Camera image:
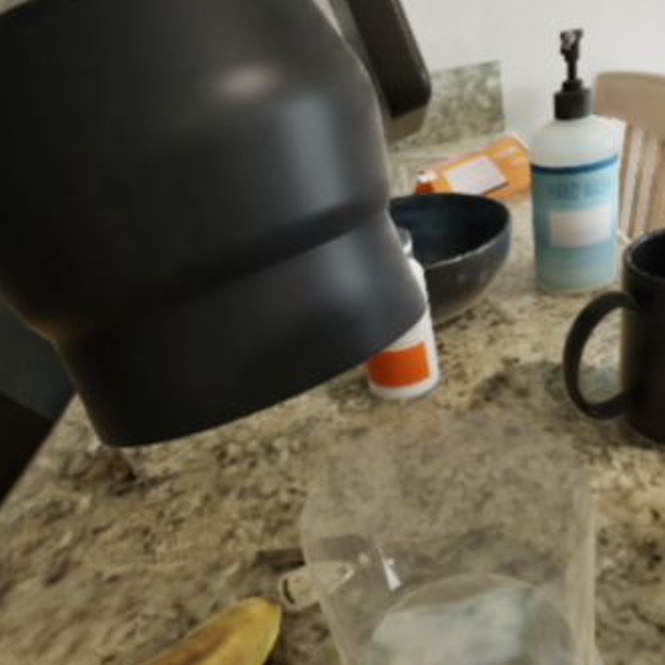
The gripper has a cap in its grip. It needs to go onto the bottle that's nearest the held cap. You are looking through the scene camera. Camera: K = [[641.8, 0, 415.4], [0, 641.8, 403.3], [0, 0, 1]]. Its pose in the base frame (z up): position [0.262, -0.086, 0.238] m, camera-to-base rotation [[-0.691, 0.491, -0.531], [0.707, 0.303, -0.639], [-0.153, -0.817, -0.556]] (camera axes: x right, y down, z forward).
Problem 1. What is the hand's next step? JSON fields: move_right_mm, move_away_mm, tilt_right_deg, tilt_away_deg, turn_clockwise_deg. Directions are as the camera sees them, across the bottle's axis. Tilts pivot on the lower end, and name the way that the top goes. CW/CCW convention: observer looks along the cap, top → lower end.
{"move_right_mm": 19.6, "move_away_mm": -10.5, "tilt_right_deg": 8, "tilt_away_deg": -15, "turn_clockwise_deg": 0}
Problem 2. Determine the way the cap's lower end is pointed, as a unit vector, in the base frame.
[0.03, 0.29, -0.96]
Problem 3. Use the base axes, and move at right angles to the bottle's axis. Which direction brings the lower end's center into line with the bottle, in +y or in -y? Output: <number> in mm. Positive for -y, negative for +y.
-19
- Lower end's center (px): (268, 362)
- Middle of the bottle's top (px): (441, 491)
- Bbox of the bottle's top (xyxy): [301, 408, 589, 610]
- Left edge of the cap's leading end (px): (107, 425)
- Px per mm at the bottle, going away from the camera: 4.6
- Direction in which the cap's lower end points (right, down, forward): [0.33, 0.88, 0.33]
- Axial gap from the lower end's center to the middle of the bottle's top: 22 mm
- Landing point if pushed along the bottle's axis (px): (307, 481)
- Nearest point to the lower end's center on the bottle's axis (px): (419, 364)
